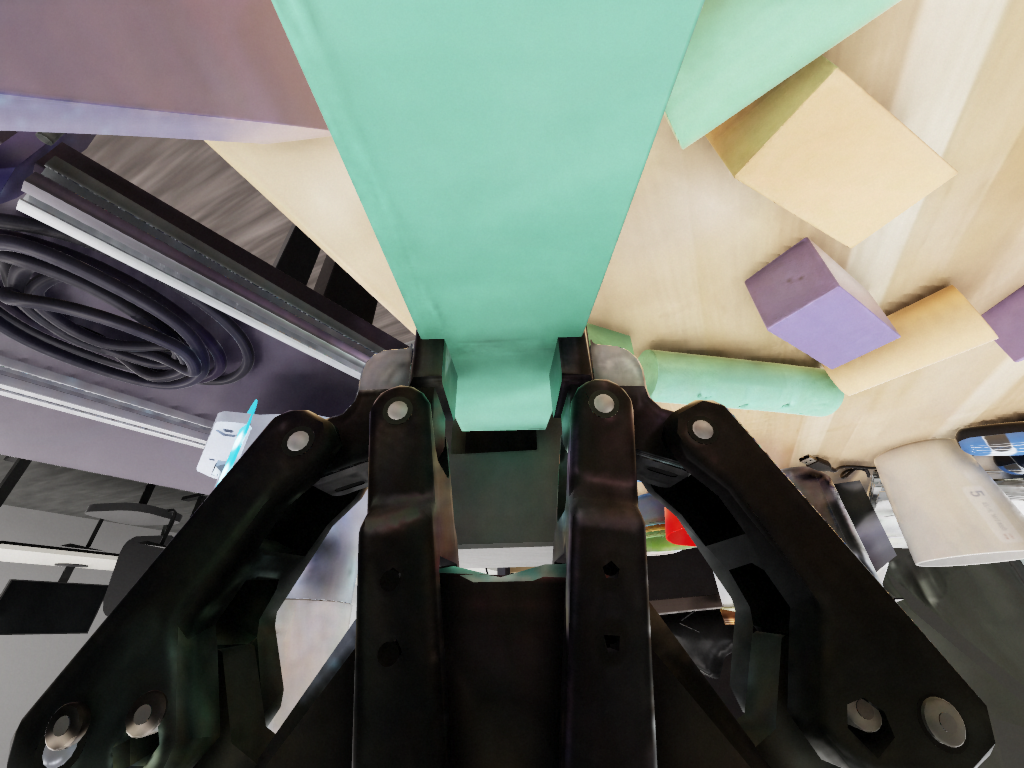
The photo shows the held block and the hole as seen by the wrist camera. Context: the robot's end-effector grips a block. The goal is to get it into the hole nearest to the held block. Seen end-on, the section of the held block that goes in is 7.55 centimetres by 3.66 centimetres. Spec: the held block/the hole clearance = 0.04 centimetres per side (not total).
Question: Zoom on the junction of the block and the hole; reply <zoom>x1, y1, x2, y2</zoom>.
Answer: <zoom>100, 0, 720, 620</zoom>
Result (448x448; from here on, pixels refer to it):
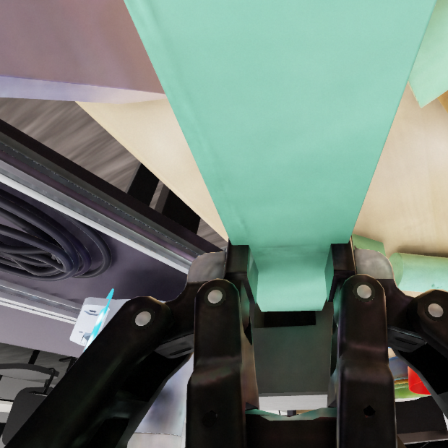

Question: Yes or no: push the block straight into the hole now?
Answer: No. Tilt the block's rear end 4° to the left and 13° further from the camera, pivoting on its leading end. Shift the block 0.65 cm to the left and 0.61 cm nearer to the camera. Then slide it straight in.

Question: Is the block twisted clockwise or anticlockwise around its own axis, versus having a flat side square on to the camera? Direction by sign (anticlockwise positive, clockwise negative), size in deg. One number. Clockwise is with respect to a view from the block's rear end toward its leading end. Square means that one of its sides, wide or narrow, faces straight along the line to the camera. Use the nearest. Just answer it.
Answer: -1

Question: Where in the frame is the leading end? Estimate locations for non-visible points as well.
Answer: [291, 254]

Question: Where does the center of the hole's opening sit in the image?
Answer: [285, 273]

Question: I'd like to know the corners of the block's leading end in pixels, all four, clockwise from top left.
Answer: [264, 206], [317, 205], [322, 311], [261, 311]

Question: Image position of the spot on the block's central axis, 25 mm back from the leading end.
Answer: [290, 235]

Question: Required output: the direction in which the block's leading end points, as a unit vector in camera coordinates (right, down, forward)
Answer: [-0.01, 0.36, 0.93]

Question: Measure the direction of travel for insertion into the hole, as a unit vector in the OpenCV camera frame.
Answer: [0.10, 0.55, 0.83]

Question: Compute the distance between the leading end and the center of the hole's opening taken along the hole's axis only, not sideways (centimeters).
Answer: 1.03 cm

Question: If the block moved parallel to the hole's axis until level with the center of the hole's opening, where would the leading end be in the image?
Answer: [293, 264]

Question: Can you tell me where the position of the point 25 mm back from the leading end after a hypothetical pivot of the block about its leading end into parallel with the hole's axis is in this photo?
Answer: [286, 227]

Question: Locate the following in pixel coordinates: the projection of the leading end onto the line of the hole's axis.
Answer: [282, 264]
